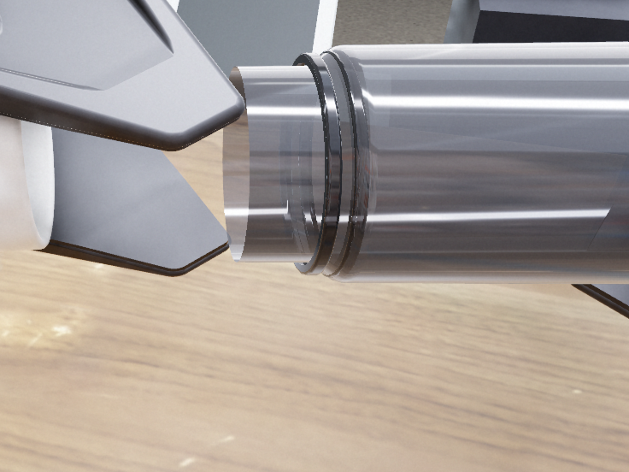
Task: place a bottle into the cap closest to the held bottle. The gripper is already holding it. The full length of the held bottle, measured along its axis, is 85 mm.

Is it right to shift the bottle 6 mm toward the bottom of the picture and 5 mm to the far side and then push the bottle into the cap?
No. That move goes the wrong way. Tilt the bottle's tail end 4° toward the top of the picture and 2° to the near side, pivoting on its leading end. Move the bottle 6 mm toward the top of the picture and 5 mm to the far side. Then push it straight in.
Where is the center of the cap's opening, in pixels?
(38, 140)
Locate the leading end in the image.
(234, 164)
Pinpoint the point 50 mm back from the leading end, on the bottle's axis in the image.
(566, 162)
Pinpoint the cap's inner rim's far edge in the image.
(51, 141)
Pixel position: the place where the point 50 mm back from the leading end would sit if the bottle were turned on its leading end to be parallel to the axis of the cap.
(572, 138)
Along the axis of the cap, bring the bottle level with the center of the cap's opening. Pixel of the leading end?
(37, 179)
